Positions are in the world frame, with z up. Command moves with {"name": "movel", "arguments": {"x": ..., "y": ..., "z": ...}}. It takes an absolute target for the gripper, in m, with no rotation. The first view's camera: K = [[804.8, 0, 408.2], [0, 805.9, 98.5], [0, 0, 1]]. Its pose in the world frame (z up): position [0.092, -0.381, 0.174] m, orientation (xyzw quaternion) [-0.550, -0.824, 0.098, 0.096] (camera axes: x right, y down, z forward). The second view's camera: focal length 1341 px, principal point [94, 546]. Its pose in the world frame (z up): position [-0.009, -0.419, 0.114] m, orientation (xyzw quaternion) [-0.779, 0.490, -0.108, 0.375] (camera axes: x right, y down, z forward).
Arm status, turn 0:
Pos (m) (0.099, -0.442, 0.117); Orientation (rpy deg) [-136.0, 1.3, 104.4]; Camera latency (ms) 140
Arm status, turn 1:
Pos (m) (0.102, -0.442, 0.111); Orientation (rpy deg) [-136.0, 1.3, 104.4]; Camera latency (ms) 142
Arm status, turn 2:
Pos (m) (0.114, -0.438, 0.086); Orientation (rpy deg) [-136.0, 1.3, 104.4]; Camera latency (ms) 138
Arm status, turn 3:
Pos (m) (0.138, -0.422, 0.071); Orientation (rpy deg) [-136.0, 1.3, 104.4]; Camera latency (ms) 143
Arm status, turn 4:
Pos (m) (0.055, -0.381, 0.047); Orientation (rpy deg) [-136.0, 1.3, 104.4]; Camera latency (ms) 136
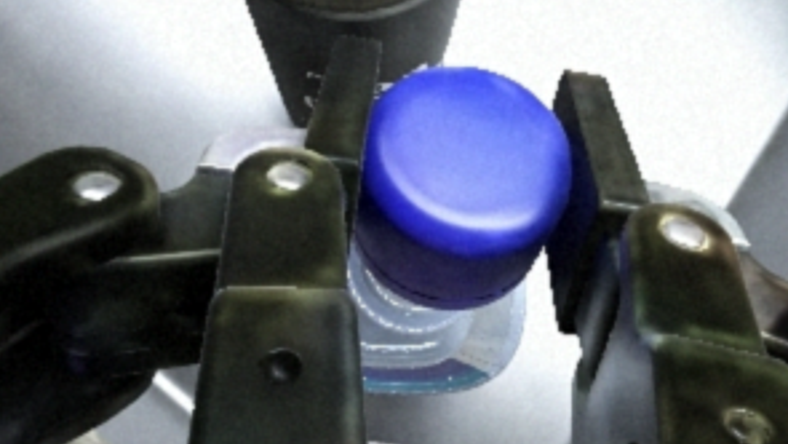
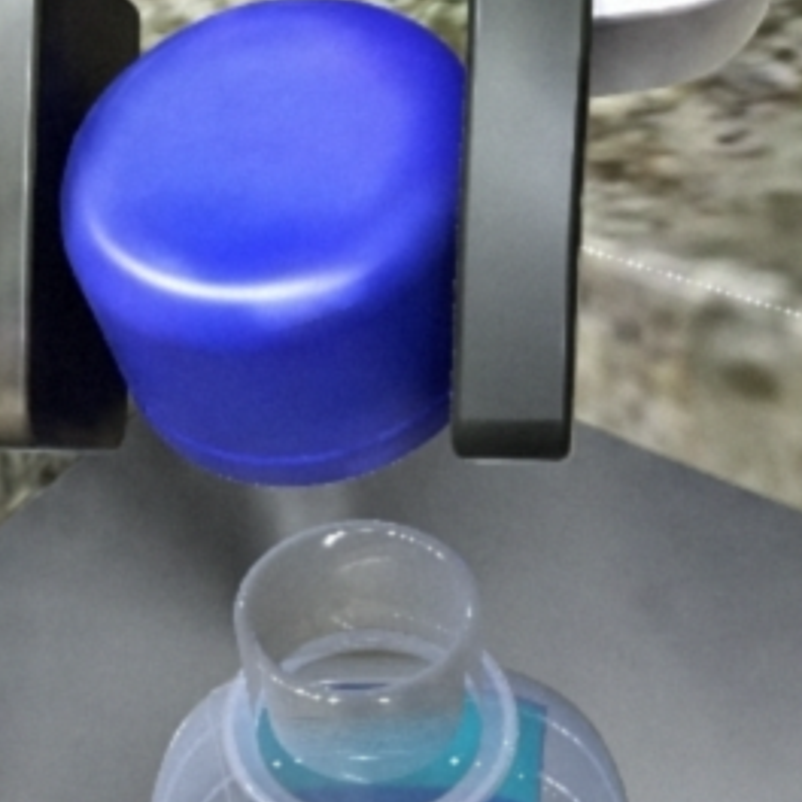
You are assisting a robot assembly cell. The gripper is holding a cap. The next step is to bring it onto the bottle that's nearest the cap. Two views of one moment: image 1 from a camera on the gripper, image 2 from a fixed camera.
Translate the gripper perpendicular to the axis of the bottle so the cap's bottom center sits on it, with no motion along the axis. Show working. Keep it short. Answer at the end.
Now at (0.055, -0.381, 0.047)
Move by (0.003, 0.000, 0.000)
x: 0.055 + 0.003 = 0.058
y: -0.381 + 0.000 = -0.381
z: 0.047 + 0.000 = 0.047
=> {"name": "movel", "arguments": {"x": 0.058, "y": -0.381, "z": 0.047}}
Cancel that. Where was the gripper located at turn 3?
(0.138, -0.422, 0.071)
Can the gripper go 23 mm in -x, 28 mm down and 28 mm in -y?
{"name": "movel", "arguments": {"x": 0.032, "y": -0.409, "z": 0.019}}
